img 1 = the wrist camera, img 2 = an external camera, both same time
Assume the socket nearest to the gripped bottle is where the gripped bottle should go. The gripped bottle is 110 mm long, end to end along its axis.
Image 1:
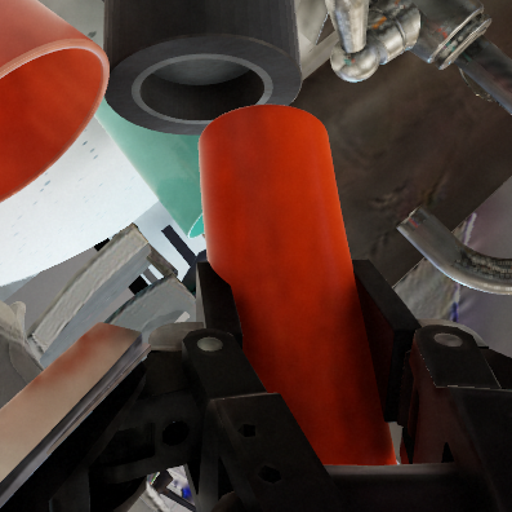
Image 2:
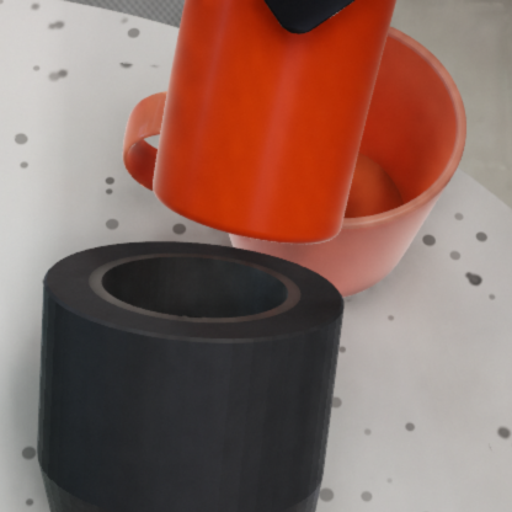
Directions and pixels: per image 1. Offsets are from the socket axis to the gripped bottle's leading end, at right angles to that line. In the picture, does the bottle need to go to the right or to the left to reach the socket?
It needs to go to the left.
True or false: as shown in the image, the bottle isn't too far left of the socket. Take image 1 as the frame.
True
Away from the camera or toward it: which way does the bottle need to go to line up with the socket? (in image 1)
away
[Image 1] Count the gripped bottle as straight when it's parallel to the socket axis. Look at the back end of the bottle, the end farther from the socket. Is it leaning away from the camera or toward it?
Toward it
